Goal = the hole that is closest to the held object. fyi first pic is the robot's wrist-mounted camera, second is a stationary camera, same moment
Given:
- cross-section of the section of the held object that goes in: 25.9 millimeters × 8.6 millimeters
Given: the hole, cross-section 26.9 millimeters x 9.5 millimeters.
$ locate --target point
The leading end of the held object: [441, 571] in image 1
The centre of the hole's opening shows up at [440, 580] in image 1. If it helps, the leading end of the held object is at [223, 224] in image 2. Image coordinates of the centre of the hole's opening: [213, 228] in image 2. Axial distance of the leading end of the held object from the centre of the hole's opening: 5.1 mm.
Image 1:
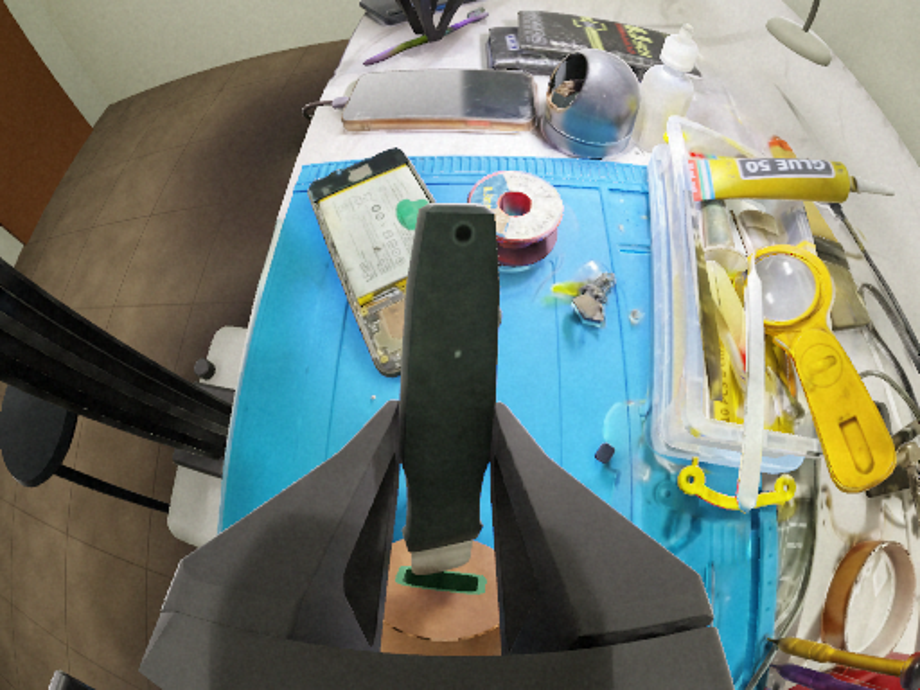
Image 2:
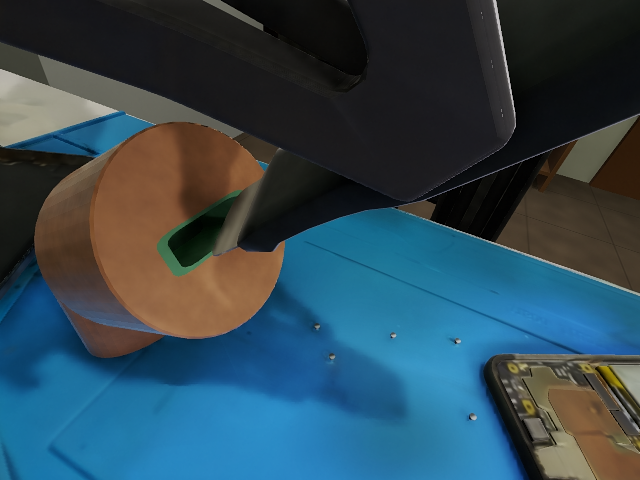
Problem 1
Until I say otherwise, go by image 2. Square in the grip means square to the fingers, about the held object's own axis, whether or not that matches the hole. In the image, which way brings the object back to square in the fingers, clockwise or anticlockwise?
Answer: clockwise
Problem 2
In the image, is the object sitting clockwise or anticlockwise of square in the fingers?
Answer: anticlockwise
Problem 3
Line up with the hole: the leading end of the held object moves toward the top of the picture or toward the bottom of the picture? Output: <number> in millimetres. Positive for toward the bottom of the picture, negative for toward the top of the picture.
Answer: 0.5
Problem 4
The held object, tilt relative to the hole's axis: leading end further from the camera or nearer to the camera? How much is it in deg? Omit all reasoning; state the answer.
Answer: 5 degrees further
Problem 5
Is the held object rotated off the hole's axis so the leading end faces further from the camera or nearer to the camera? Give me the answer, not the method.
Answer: Further
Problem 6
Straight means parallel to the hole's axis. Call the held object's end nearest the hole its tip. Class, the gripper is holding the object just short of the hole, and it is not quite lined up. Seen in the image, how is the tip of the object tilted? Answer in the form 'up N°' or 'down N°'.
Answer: down 10°
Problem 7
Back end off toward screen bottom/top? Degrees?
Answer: Toward screen top, 10°
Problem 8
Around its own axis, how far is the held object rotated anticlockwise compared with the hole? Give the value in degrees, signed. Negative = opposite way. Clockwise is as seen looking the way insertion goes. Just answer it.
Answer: 26
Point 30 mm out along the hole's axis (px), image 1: [444, 514]
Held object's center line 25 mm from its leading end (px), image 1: [443, 524]
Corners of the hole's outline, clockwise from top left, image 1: [407, 567], [478, 575], [477, 593], [401, 583]
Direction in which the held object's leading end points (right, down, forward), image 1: [-0.05, 0.92, 0.38]
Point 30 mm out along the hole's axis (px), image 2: [294, 213]
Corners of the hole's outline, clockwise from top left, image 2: [164, 239], [237, 192], [251, 220], [184, 271]
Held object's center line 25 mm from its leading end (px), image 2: [282, 192]
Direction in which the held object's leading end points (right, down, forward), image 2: [-0.70, 0.24, 0.67]
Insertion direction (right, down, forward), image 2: [-0.80, 0.09, 0.60]
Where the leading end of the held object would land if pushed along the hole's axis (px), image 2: [212, 227]
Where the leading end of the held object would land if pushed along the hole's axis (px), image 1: [440, 581]
